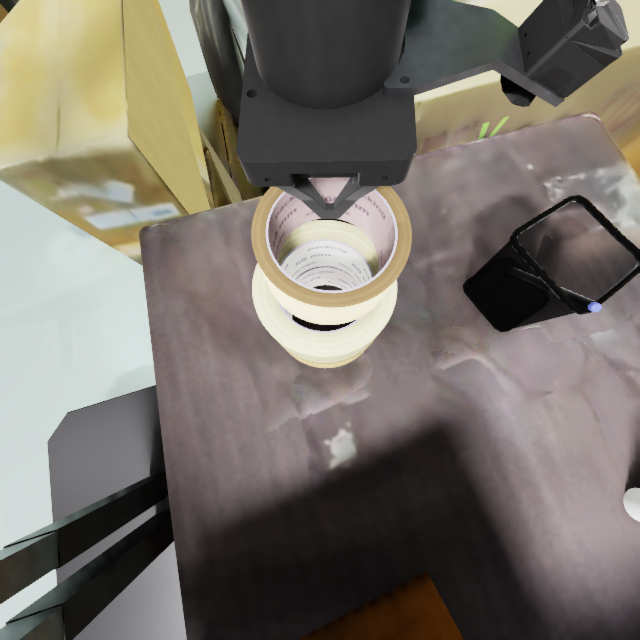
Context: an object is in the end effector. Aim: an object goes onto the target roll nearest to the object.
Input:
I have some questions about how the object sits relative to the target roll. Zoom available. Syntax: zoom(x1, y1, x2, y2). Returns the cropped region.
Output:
zoom(190, 140, 460, 410)
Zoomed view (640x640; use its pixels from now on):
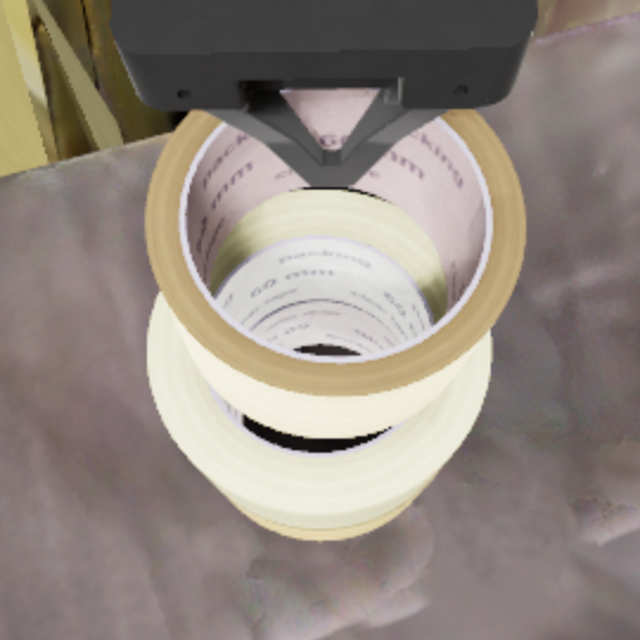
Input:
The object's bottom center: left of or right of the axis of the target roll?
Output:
right
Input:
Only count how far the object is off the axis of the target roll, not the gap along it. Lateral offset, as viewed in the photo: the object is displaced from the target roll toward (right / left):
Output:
Right
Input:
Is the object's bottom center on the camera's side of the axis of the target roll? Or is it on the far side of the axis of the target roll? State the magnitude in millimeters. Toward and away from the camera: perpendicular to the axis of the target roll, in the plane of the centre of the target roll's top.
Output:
far side, 14 mm
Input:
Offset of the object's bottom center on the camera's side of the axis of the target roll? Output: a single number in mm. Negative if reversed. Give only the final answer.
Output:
-14
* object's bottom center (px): (328, 291)
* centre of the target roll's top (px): (318, 341)
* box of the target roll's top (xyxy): [146, 189, 491, 513]
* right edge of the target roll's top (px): (492, 337)
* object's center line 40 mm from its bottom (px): (334, 226)
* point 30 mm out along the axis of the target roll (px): (316, 302)
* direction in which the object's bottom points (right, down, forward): [-0.01, 0.23, 0.97]
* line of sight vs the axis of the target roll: 21°
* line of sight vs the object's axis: 25°
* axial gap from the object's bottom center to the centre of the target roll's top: 8 mm
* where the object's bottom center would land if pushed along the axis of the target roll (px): (328, 301)
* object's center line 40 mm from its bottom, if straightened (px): (328, 225)
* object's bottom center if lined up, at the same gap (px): (317, 332)
